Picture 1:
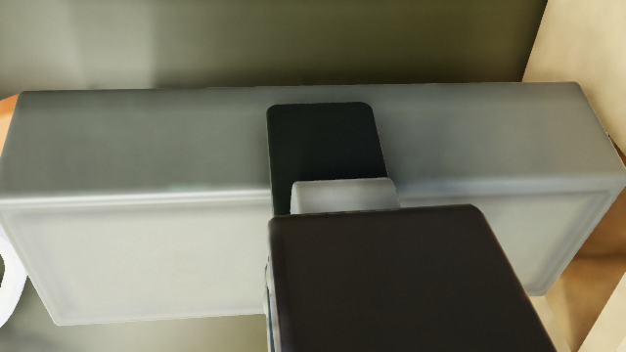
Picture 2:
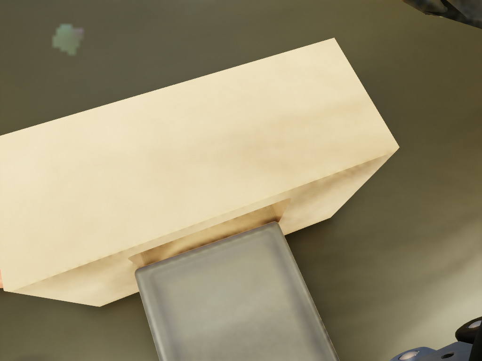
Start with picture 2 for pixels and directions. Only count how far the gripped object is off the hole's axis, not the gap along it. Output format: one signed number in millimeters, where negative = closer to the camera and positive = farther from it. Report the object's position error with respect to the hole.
10.6

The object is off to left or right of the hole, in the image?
Left

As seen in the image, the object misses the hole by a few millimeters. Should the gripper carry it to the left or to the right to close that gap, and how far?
To the right, 4.7 mm
